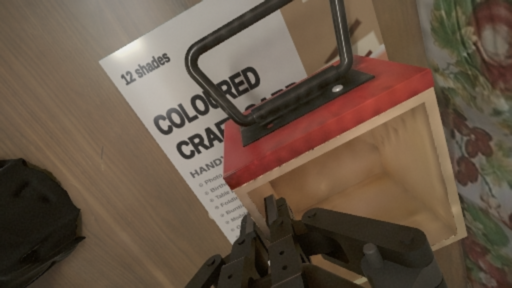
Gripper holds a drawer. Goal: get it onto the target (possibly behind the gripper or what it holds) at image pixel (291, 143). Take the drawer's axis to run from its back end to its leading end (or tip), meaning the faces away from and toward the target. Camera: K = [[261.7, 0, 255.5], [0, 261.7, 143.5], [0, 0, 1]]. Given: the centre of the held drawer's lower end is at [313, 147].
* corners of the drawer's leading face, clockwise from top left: [223, 122], [350, 53], [391, 169], [285, 220]
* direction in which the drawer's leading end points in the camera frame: [-0.10, -0.40, 0.91]
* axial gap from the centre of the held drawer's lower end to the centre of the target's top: 15 mm
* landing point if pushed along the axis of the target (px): [309, 141]
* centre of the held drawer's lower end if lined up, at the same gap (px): [295, 149]
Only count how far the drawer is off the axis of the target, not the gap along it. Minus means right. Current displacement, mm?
-17 mm
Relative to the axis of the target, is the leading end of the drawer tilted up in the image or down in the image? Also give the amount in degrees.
1 degree up
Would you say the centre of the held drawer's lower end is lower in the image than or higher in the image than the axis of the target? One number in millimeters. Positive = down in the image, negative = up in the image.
-1
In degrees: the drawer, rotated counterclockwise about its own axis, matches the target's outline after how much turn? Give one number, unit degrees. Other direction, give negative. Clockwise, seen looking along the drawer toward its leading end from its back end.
-1
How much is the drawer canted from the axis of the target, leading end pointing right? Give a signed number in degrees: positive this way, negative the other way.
0
